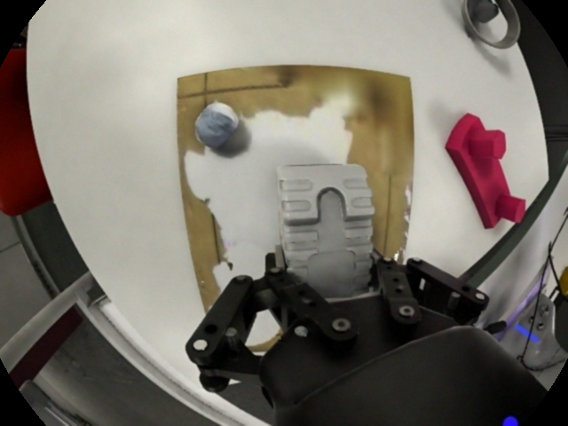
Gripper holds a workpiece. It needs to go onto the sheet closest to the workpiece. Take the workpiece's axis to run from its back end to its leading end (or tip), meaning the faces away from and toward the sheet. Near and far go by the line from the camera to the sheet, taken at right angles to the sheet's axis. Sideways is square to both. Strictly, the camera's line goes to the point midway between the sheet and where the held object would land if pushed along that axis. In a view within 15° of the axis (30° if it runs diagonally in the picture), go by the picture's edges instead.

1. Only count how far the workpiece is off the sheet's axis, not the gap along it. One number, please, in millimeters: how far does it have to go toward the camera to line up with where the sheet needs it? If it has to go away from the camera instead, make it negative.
+10 mm
